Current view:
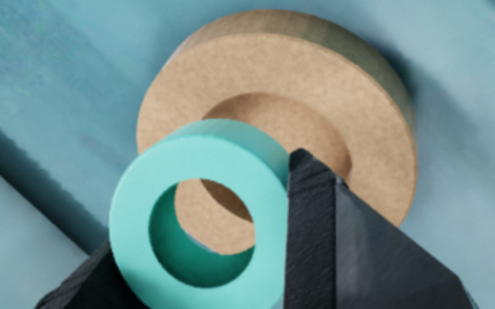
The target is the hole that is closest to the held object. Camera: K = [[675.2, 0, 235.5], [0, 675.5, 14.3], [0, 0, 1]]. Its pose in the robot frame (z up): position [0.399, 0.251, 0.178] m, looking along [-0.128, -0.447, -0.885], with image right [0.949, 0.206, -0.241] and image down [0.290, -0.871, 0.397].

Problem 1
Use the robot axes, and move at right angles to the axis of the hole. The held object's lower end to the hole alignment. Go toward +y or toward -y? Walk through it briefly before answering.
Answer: Move to the right ≈ 8.0 mm, along [1.00, -0.06, 0.00]
Move further from the camera ≈ 6.1 mm, along [-0.06, -1.00, 0.00]
y: 8.0 × -0.06 + 6.1 × -1.0 = -6.6 mm
Final answer: -y

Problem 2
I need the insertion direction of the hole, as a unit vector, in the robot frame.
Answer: [0.00, 0.00, -1.00]

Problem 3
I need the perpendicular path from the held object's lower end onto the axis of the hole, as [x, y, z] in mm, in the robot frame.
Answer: [7.6, -6.6, 0.0]

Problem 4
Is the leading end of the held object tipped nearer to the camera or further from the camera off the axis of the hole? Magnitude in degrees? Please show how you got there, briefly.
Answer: Leading end at [221, 205]
10 mm back along its center line: [211, 219]
If it were straight, that would be at [210, 234]
The difference has a component of 11.6 px nearer to the camera
At about 3.28 px/mm, that's 11.6 / 3.28 = 3.5 mm
Its back end leans asin(3.5 / 10) = 20° that way, so its leading end points further from the camera
Final answer: further, 20°

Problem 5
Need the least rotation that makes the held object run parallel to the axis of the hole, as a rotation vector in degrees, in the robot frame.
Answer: [21, 4, 0]

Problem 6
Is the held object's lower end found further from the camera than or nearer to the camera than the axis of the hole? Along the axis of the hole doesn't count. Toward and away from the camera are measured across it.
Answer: nearer
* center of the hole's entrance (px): [270, 163]
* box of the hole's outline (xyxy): [192, 92, 352, 228]
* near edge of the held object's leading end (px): [254, 125]
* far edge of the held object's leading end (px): [190, 283]
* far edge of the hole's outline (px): [248, 221]
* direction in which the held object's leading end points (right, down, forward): [0.22, -0.04, 0.98]
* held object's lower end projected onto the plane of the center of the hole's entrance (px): [249, 136]
